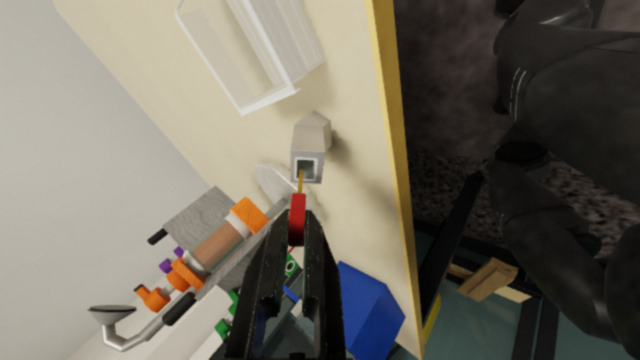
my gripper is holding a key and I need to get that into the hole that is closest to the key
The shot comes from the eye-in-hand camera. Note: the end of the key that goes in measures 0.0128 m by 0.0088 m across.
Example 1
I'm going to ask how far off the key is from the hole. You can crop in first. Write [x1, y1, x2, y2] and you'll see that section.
[250, 140, 350, 240]
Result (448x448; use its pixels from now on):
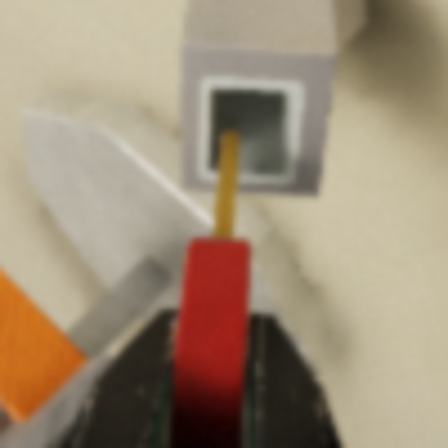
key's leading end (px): (231, 145)
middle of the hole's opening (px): (249, 133)
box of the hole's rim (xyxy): [207, 87, 294, 175]
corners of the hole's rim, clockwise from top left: (210, 87), (294, 92), (286, 175), (207, 171)
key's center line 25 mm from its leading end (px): (222, 249)
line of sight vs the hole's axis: 36°
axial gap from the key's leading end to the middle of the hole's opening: 0.9 mm
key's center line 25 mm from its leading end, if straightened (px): (224, 244)
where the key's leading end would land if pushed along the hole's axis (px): (231, 142)
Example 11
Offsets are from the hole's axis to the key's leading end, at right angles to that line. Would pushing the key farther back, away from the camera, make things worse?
Yes
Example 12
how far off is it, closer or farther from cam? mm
farther, 2.3 mm
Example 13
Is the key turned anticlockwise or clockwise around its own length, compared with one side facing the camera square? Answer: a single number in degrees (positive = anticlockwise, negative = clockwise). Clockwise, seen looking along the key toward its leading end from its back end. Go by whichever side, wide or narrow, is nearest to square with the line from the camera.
+3
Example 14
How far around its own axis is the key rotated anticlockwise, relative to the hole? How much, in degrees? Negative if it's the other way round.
+2
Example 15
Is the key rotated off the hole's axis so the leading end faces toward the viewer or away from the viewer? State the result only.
toward
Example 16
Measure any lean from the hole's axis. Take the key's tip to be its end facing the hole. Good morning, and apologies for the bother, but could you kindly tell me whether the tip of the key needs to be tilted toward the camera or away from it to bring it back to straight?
Away
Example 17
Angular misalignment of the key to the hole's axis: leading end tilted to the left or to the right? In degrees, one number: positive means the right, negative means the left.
+1
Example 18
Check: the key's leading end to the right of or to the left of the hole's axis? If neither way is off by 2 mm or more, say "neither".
left
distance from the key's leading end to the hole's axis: 3.9 mm
